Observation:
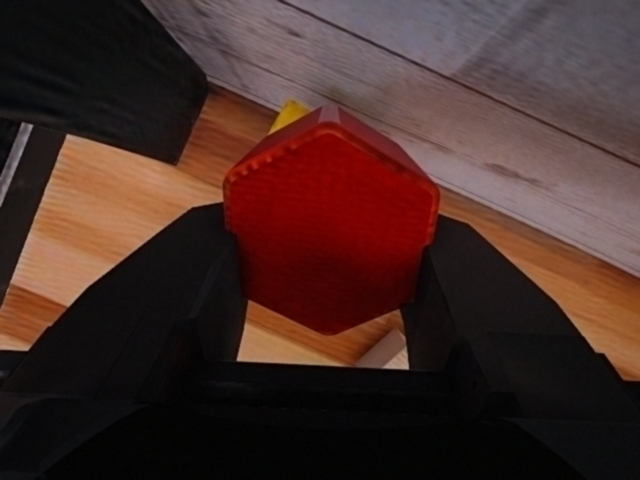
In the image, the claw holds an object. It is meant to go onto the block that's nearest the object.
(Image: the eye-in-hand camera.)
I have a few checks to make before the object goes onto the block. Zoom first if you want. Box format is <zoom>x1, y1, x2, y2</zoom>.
<zoom>130, 90, 400, 360</zoom>
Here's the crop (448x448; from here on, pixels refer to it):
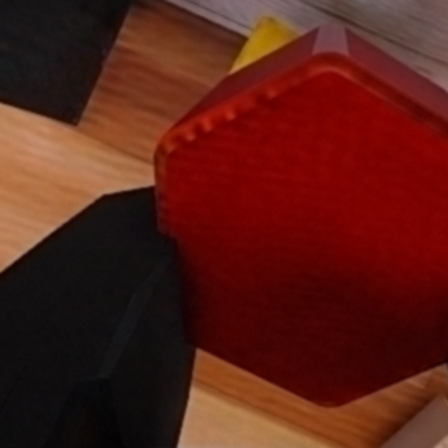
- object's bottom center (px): (330,155)
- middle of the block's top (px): (291,125)
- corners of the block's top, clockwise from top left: (262,11), (401,93), (319,235), (182,157)
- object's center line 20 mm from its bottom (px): (330,193)
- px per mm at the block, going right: 5.6
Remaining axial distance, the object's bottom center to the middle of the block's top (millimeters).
Unclear from nearly end-on: probably 3 to 16 mm. A look from the side would settle it.
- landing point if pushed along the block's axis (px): (329,157)
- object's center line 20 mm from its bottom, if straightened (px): (334,148)
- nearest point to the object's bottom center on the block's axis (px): (290,121)
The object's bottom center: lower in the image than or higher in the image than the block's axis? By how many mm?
6 mm lower
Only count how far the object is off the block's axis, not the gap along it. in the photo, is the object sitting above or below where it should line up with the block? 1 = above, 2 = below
2
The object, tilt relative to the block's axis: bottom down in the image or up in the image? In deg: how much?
18° up
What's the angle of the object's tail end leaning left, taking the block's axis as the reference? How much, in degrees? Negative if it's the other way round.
+2
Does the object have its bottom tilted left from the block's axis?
no
